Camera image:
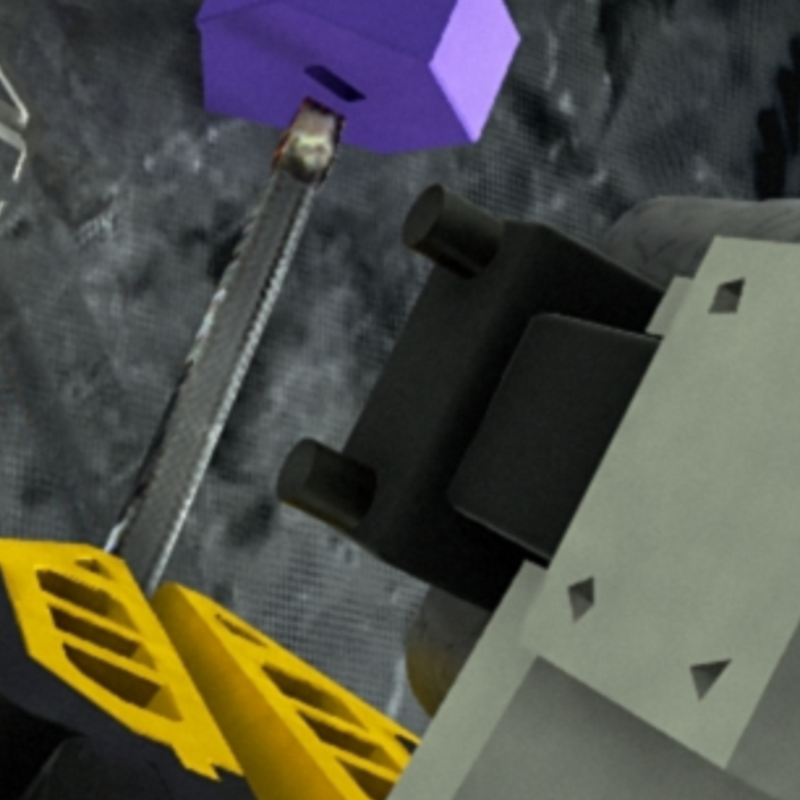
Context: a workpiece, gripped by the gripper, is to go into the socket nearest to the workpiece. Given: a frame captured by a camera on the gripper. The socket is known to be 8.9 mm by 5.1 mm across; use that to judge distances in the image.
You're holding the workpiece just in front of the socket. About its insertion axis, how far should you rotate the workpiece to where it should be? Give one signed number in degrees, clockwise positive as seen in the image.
+10°
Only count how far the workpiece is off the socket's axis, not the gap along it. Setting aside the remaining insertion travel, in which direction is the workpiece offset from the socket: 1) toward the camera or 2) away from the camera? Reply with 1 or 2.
1
